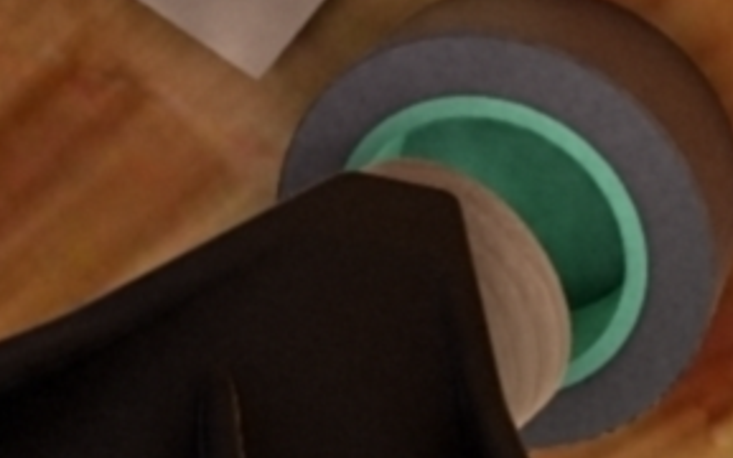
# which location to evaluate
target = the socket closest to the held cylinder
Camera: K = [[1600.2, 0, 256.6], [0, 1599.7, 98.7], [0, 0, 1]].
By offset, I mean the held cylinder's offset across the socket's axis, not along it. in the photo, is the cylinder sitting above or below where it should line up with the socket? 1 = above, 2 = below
1

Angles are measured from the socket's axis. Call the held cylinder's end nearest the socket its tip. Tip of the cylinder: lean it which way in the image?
Left

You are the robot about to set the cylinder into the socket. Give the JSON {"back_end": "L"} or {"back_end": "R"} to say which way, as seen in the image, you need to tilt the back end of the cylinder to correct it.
{"back_end": "R"}

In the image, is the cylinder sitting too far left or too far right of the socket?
Right

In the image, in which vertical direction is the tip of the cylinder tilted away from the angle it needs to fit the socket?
Up

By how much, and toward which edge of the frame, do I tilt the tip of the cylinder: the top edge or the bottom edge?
7.1° toward the bottom edge

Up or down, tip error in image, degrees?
Up 7.1°
